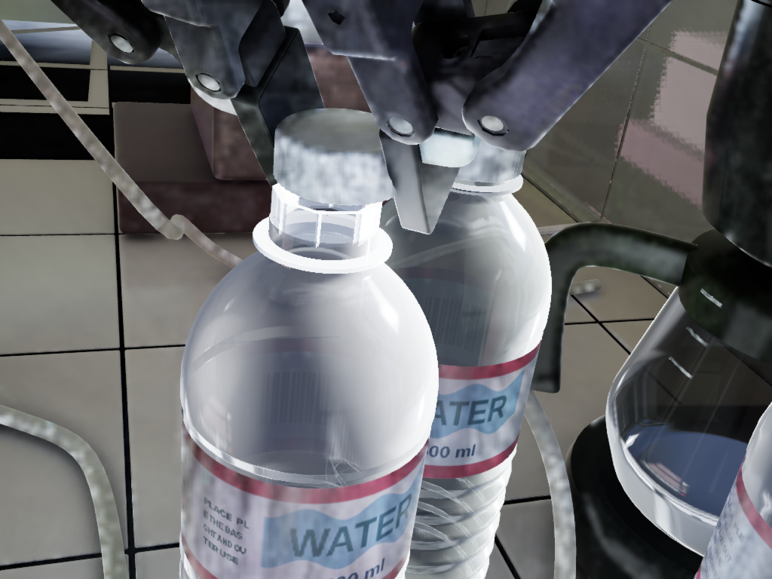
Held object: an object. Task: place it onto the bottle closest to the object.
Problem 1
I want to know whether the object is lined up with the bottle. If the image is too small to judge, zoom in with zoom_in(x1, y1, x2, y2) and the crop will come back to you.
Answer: zoom_in(220, 80, 470, 330)
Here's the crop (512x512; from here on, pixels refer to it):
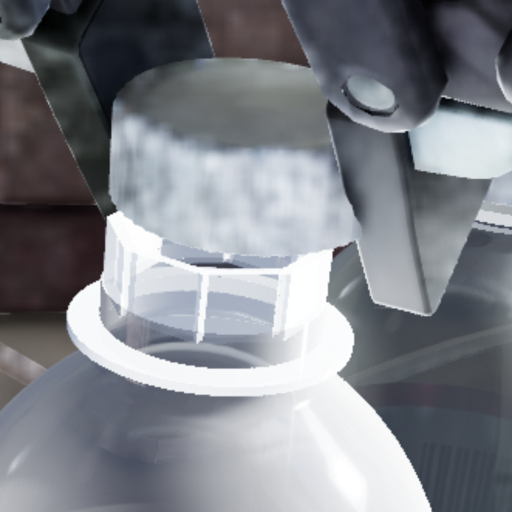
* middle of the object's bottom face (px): (246, 199)
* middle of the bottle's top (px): (220, 232)
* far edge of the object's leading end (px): (250, 148)
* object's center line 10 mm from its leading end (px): (253, 112)
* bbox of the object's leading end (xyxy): [108, 147, 382, 258]
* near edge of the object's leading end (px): (242, 257)
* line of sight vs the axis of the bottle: 69°
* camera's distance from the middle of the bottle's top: 18.6 cm
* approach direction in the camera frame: [-0.12, 0.88, 0.46]
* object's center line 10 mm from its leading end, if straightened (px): (255, 111)
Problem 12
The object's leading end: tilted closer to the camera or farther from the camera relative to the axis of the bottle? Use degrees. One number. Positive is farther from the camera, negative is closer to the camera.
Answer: 3
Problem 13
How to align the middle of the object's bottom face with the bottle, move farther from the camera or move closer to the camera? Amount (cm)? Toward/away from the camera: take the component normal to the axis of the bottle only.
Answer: closer, 0.27 cm
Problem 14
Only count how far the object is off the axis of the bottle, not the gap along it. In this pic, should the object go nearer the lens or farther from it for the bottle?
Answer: Nearer
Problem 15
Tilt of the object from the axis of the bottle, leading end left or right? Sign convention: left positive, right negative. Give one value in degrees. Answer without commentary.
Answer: -1
